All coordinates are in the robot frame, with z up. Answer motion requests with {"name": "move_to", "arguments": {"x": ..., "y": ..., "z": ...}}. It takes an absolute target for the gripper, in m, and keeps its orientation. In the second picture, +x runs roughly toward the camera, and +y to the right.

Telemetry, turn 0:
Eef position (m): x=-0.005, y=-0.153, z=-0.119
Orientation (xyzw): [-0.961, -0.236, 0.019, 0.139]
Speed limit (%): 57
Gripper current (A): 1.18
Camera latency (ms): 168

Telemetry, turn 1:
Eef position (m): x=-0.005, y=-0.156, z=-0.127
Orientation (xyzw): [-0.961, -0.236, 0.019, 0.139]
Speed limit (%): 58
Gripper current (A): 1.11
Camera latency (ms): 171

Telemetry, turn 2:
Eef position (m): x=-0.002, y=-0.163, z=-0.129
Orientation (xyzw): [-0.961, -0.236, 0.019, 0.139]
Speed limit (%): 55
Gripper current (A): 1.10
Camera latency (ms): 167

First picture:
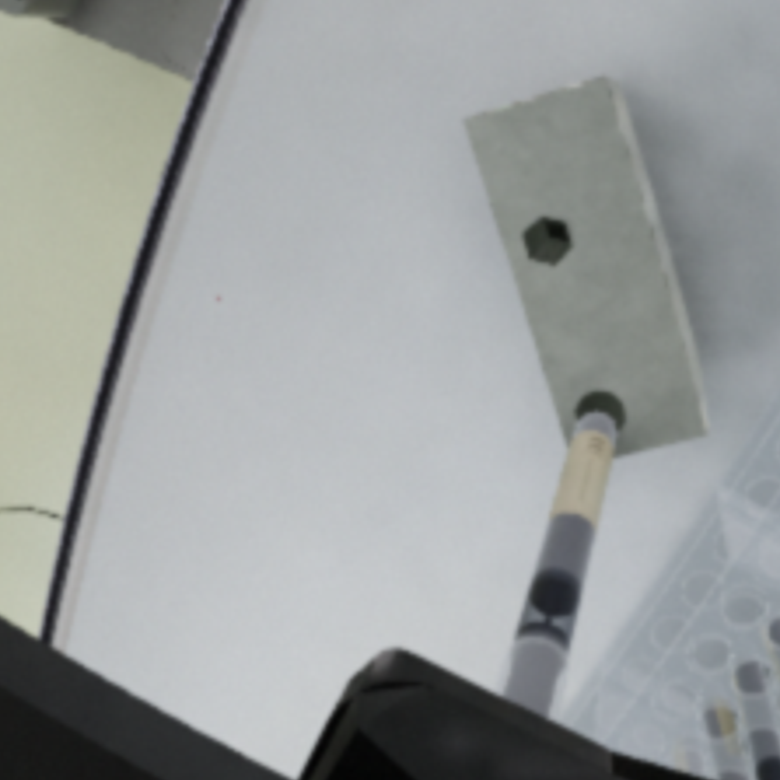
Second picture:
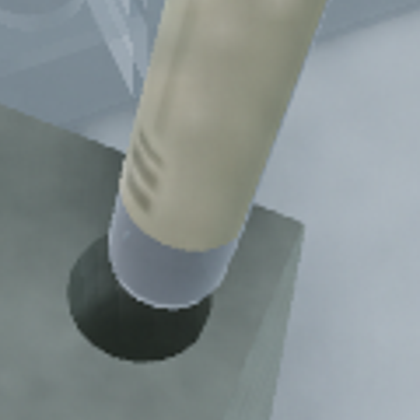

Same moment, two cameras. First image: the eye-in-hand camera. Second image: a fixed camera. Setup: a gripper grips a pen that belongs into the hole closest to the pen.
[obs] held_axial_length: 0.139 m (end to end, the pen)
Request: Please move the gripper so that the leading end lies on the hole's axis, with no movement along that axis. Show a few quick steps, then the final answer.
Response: Now at x=-0.002, y=-0.163, z=-0.129
Move by x=0.002, y=-0.002, z=0.000
x: -0.002 + 0.002 = 0.000
y: -0.163 - 0.002 = -0.165
z: -0.129 + 0.000 = -0.129
So: {"name": "move_to", "arguments": {"x": 0.000, "y": -0.165, "z": -0.129}}
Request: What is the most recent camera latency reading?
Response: 167 ms
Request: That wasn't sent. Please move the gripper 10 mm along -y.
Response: {"name": "move_to", "arguments": {"x": -0.002, "y": -0.173, "z": -0.129}}
